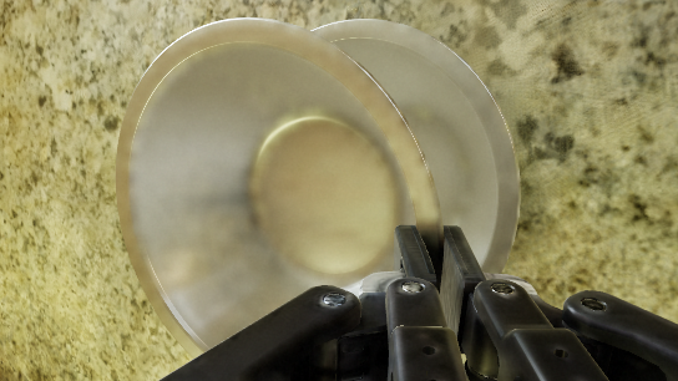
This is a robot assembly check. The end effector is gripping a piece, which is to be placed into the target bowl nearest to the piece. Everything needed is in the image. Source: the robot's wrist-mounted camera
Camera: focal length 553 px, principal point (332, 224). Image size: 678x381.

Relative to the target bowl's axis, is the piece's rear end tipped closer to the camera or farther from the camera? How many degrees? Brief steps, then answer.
Leading end at (322, 200)
30 mm back along its center line: (281, 217)
If it were straight, that would be at (280, 210)
The difference has a component of 1.1 px farther from the camera
At about 2.1 px/mm, that's 1.1 / 2.1 = 0.5 mm
Its rear end leans asin(0.5 / 30) = 1° that way, so its leading end points closer to the camera
=> farther, 1°

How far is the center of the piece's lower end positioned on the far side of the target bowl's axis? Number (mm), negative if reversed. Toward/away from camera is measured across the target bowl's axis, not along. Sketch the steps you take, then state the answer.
Leading end at (322, 200), target bowl at (349, 191)
Gap along the axis ≈ 8.5 mm
Pushed straight in, it lands at (332, 197)
Its miss has a component of 17.9 px farther from the camera
Scale that way ≈ 1.98 px/mm
Offset = 17.9 / 1.98 = 9.0 mm
=> 9.0

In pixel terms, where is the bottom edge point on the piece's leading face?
(347, 283)

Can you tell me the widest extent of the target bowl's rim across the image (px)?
298 px

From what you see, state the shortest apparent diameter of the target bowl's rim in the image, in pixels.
260 px

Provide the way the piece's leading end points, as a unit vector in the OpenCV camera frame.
[0.51, -0.25, 0.82]

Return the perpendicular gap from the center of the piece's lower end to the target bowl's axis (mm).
9.1 mm
